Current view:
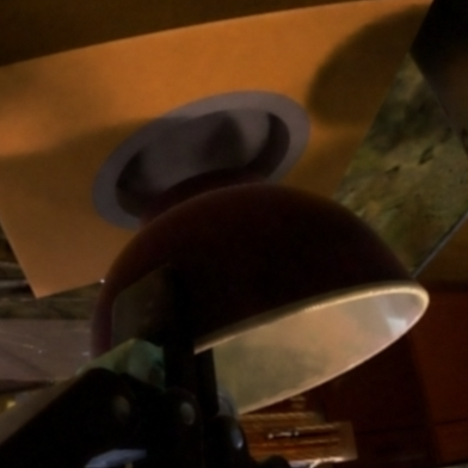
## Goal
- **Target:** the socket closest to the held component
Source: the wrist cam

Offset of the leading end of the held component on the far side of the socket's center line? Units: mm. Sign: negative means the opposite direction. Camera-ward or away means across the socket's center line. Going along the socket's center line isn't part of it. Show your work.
Leading end at (205, 212), socket at (205, 170)
Gap along the axis ≈ 14.1 mm
Pushed straight in, it lands at (192, 181)
Its miss has a component of 5.1 px to the far side
Scale that way ≈ 1.29 px/mm
Offset = 5.1 / 1.29 = 4.0 mm
So: 4.0
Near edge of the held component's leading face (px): (189, 176)
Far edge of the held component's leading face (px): (218, 241)
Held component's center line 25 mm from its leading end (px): (227, 271)
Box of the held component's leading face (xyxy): [137, 167, 270, 250]
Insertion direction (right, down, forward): [-0.30, -0.82, 0.49]
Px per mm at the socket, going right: 2.7
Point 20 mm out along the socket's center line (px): (224, 215)
